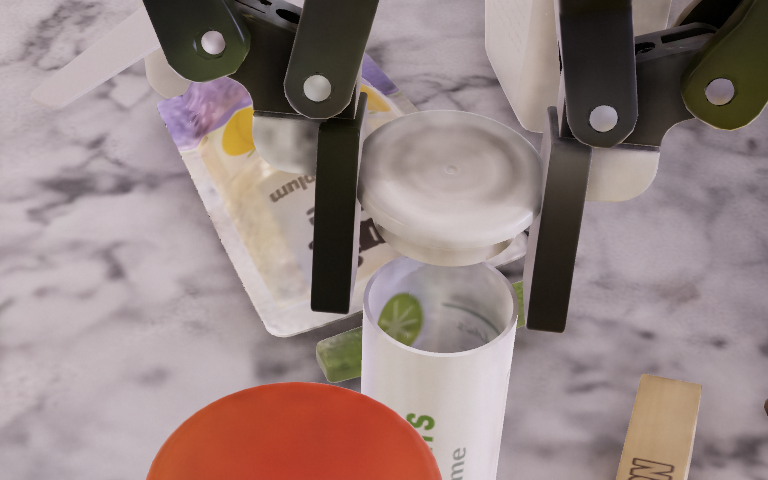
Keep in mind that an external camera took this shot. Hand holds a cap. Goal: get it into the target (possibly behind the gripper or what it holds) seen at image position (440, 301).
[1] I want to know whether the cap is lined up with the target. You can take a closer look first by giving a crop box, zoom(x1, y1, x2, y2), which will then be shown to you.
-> zoom(260, 40, 610, 390)
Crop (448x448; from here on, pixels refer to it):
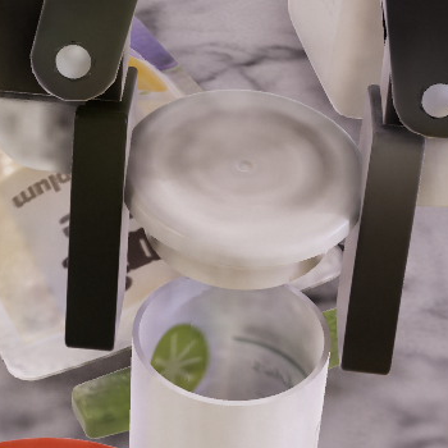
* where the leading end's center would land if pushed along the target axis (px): (230, 319)
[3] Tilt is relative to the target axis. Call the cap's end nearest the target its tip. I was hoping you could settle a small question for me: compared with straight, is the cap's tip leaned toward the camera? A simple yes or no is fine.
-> No
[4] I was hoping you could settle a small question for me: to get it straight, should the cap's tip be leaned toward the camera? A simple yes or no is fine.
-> Yes
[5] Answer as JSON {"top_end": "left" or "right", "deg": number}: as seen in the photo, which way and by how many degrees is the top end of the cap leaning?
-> {"top_end": "right", "deg": 2}
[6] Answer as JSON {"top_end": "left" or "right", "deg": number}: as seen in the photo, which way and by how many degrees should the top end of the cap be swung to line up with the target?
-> {"top_end": "left", "deg": 2}
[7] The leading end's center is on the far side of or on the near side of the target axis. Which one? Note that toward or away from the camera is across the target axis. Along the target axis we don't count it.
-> far side
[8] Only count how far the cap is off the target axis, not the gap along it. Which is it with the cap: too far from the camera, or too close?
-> Too far from the camera, 3.4 mm.
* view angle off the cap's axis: 47°
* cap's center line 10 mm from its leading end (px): (243, 170)
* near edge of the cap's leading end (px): (232, 289)
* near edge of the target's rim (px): (226, 401)
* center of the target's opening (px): (231, 334)
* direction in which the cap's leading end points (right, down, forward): [-0.05, 0.71, 0.70]
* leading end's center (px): (237, 222)
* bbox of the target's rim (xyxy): [139, 274, 324, 400]
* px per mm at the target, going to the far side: 4.6
